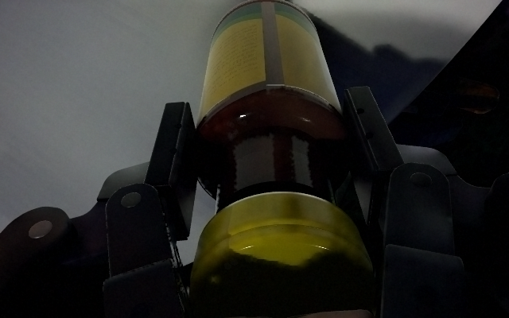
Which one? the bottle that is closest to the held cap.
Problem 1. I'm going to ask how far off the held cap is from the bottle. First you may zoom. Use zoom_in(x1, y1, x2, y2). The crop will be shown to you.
zoom_in(180, 98, 400, 318)
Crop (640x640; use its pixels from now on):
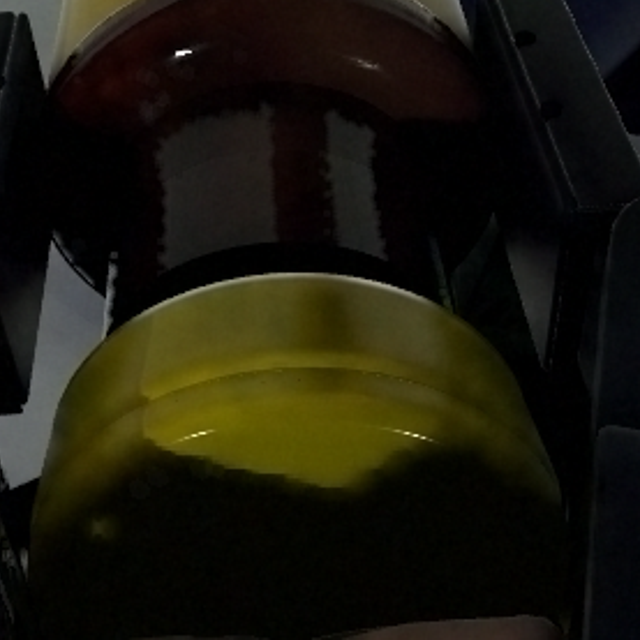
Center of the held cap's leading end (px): (288, 459)
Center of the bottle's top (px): (279, 369)
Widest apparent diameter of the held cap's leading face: 478 px
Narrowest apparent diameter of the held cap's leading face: 332 px
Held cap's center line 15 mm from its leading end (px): (301, 618)
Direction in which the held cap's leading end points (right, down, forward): [0.00, -0.55, 0.83]
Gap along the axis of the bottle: 10.0 mm
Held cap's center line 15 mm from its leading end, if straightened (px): (300, 633)
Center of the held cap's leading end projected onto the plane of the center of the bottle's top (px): (282, 364)

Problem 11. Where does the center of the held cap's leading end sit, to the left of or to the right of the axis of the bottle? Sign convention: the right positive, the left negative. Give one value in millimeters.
0.3

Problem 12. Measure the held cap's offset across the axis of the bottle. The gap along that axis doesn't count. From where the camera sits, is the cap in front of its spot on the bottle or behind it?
in front

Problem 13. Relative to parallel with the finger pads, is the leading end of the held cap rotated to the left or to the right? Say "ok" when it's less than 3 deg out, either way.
ok

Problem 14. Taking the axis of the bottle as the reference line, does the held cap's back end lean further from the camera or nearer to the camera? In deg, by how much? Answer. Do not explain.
Nearer, 7 deg

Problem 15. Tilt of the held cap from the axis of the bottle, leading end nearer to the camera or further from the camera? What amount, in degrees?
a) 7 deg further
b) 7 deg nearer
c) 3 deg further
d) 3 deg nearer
a
